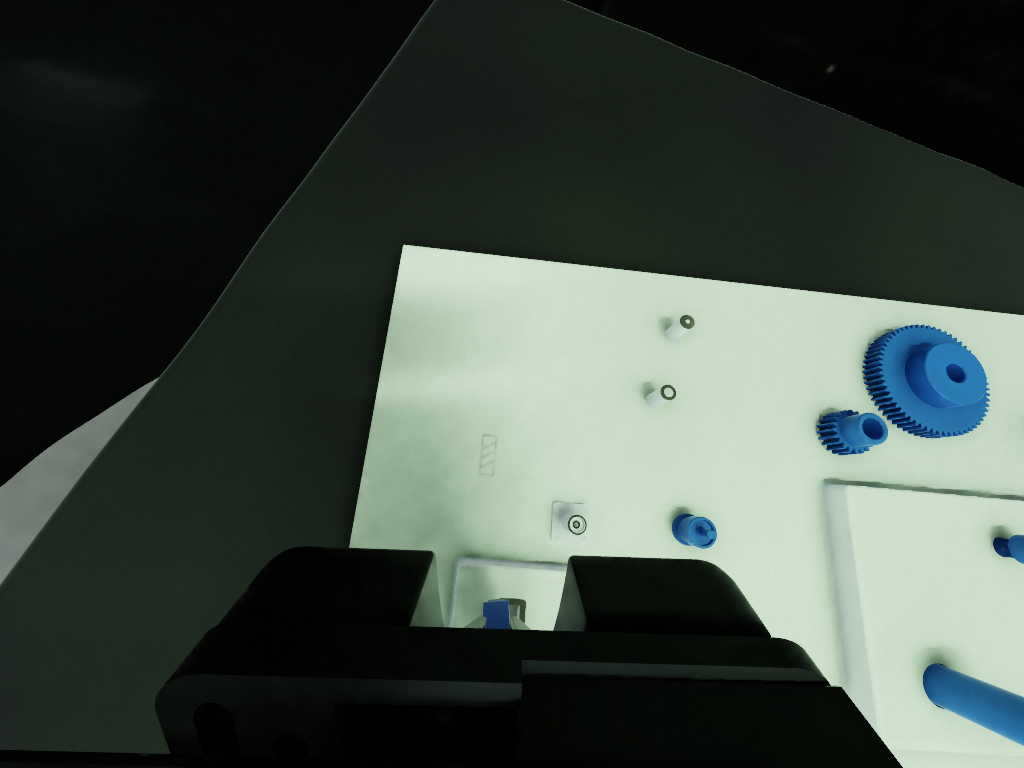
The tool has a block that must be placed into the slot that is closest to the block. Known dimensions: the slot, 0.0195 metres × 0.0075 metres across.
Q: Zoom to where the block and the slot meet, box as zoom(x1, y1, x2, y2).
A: zoom(420, 550, 560, 690)
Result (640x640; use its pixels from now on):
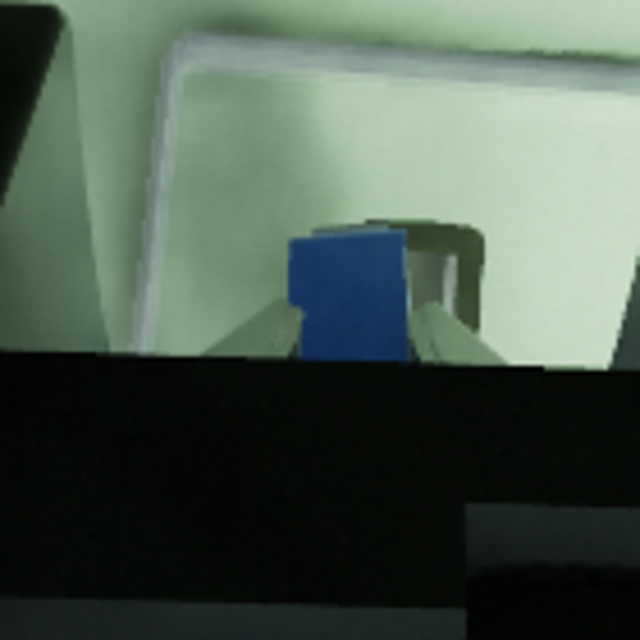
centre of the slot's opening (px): (411, 367)
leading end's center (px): (356, 343)
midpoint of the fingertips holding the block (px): (347, 353)
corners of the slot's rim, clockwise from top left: (380, 248), (459, 254), (442, 489), (361, 483)
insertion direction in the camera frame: [-0.07, 0.26, 0.96]
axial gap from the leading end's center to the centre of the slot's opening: 0.014 m
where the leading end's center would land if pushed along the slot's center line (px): (351, 293)
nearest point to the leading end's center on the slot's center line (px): (422, 423)
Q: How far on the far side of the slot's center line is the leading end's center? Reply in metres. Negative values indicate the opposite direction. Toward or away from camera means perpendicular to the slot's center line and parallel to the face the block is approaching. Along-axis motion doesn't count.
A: -0.007
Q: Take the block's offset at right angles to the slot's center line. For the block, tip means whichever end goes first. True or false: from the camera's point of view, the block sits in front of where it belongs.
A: True
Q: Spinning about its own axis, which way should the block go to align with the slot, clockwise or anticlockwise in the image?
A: It should go clockwise.
